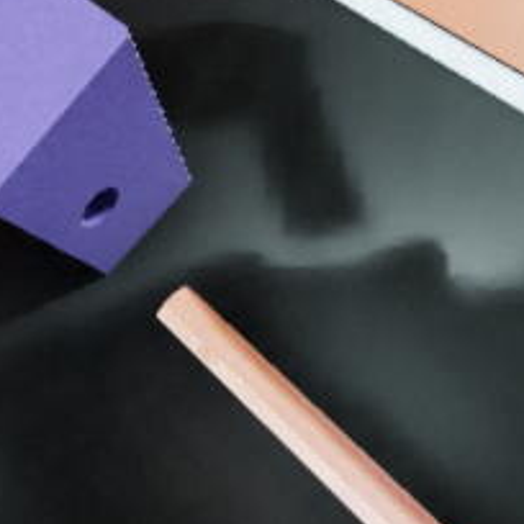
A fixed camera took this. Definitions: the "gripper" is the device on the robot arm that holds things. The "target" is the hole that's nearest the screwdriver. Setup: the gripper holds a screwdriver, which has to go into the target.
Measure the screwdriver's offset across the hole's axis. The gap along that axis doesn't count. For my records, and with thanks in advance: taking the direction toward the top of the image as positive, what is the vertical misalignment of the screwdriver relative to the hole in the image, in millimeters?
-2.9 mm
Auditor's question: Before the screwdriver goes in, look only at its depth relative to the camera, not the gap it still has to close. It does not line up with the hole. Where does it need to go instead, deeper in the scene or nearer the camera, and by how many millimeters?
Deeper in the scene, 2.9 mm
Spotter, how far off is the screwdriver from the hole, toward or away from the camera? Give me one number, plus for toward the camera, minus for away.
+2.9 mm
